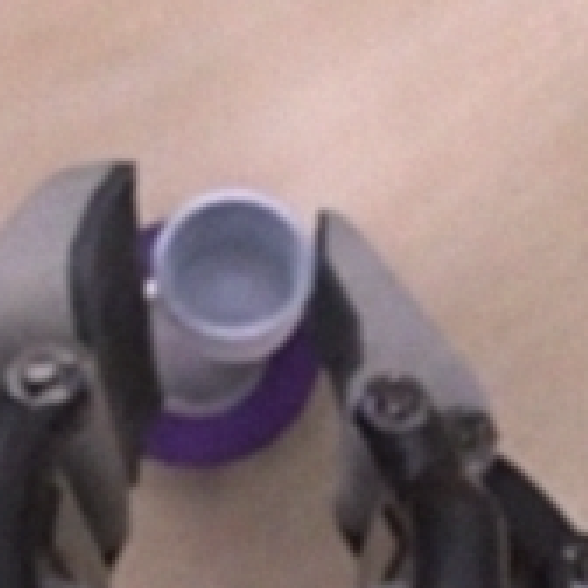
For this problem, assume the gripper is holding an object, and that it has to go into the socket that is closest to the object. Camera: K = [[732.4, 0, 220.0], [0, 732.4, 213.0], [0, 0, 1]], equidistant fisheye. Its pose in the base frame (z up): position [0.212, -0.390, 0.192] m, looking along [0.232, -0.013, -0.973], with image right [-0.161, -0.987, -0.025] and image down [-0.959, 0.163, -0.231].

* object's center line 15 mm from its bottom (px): [234, 277]
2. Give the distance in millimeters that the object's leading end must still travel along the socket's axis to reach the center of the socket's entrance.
Hard to tell from nearly end-on: about 0 to 17 mm. A side view would help.
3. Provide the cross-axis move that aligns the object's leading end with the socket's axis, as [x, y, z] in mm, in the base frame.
[-4.8, 10.1, 0.0]
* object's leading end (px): [235, 305]
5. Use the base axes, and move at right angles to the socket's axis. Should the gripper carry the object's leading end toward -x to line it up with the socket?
yes
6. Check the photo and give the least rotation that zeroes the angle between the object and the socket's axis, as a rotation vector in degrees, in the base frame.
[-2, -15, 0]
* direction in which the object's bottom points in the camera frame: [0.03, 0.47, 0.88]
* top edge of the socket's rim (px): [195, 277]
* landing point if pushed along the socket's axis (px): [236, 312]
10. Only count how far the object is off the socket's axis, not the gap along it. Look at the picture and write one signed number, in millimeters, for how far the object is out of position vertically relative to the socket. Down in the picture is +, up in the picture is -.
-6 mm
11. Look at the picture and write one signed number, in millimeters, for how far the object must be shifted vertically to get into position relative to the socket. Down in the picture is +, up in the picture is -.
+6 mm
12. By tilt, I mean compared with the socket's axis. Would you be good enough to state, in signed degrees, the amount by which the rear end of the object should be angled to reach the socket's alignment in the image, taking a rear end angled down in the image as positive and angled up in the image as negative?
+14.7°
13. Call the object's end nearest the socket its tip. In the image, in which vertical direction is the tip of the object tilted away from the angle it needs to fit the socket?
Down
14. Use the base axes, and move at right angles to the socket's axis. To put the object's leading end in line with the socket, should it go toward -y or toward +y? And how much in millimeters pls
10 mm +y
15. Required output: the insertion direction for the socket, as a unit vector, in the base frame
[0.00, 0.00, -1.00]
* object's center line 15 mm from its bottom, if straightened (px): [235, 297]
